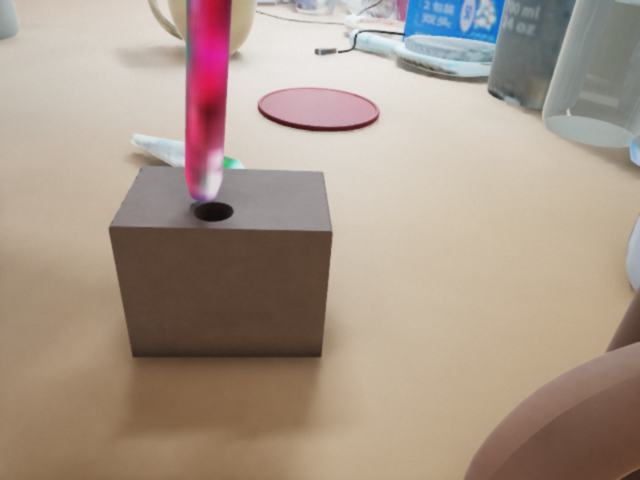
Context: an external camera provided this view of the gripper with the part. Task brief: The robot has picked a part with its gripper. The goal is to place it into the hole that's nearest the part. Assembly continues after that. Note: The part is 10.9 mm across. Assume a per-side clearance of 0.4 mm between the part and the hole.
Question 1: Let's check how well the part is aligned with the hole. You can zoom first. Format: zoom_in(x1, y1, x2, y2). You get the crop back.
zoom_in(80, 40, 310, 270)
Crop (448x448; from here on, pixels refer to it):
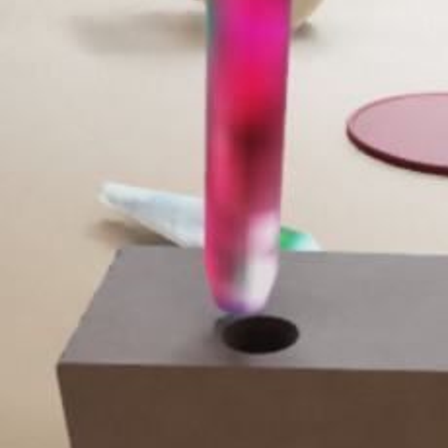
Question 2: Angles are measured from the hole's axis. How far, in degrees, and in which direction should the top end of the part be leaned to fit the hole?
4.8° to the left
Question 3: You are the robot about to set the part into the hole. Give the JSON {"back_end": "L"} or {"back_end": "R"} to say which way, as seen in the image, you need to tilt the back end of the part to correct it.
{"back_end": "L"}
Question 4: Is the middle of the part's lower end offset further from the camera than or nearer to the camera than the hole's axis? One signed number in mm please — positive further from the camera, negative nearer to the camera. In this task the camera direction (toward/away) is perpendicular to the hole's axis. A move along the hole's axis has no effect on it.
+6
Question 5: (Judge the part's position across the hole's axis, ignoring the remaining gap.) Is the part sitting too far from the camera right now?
Yes
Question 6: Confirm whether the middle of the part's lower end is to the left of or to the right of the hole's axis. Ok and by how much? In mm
left, 3 mm
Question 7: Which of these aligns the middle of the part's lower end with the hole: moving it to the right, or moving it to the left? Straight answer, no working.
right
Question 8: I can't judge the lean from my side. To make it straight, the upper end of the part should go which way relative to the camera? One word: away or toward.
away
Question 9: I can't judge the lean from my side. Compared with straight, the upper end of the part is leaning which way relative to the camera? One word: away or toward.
toward
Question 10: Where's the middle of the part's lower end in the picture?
(240, 301)
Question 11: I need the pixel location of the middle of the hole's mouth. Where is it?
(260, 334)
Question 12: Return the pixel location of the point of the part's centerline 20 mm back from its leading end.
(243, 181)
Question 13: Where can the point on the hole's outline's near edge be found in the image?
(262, 354)
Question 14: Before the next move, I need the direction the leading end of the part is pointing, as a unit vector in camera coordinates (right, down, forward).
[-0.15, 0.82, 0.55]
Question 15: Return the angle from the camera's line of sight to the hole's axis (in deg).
60.2°
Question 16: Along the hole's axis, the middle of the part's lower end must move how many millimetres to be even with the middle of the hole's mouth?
3 mm
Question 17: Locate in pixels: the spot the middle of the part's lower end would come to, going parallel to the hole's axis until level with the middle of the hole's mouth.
(241, 316)
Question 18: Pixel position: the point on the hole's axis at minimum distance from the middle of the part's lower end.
(259, 318)
